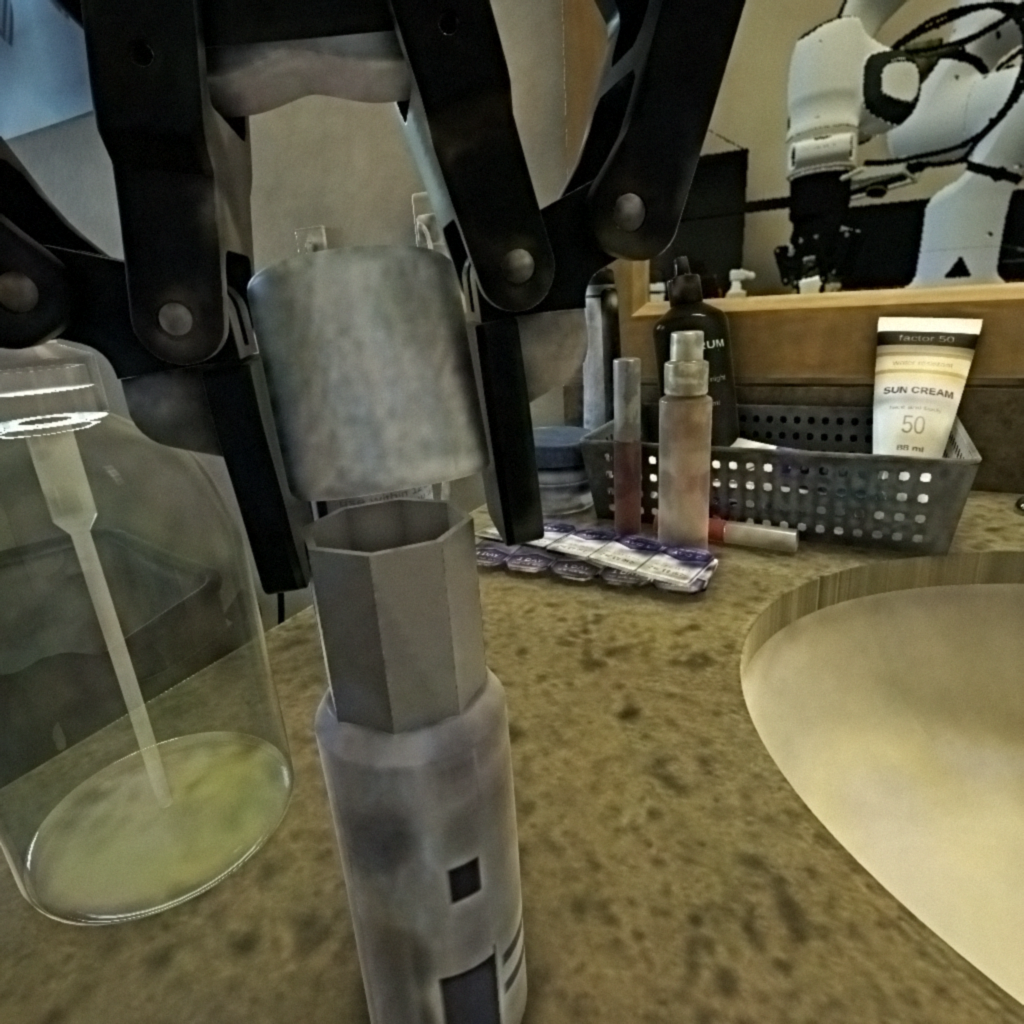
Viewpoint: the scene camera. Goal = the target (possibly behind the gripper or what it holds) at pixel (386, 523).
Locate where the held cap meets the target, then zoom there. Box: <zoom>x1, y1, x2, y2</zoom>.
<zoom>130, 200, 560, 630</zoom>
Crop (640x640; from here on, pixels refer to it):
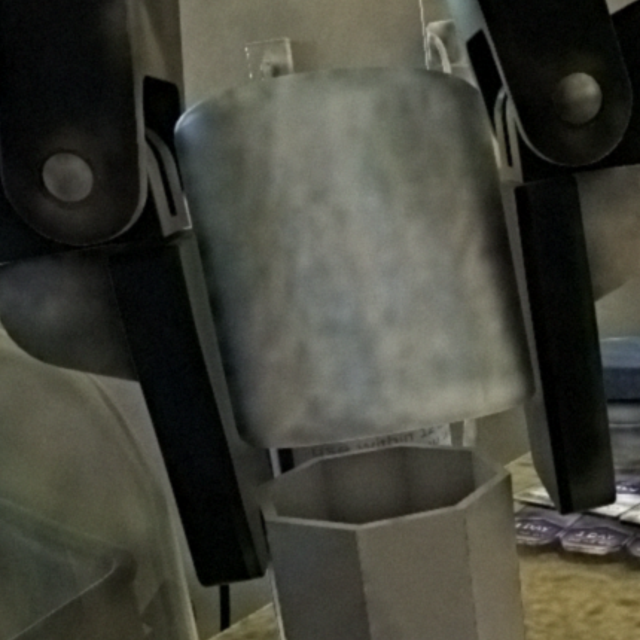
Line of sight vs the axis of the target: 71°
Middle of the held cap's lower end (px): [395, 422]
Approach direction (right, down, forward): [0.06, 0.95, 0.32]
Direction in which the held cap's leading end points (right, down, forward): [0.15, 0.98, 0.15]
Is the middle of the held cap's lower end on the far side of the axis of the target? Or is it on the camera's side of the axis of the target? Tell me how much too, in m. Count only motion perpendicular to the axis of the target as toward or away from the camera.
0.0031 m to the far side
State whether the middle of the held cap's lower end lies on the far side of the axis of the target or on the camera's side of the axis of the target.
Far side
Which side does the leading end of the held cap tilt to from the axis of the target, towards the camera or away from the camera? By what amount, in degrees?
11° towards
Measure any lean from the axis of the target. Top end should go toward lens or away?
toward
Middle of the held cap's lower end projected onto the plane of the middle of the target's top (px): [401, 470]
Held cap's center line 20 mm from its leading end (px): [363, 252]
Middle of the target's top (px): [382, 480]
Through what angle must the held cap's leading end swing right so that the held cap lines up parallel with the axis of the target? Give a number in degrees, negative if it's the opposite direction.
-3
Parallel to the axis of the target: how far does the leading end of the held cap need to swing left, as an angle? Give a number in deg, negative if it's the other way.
3
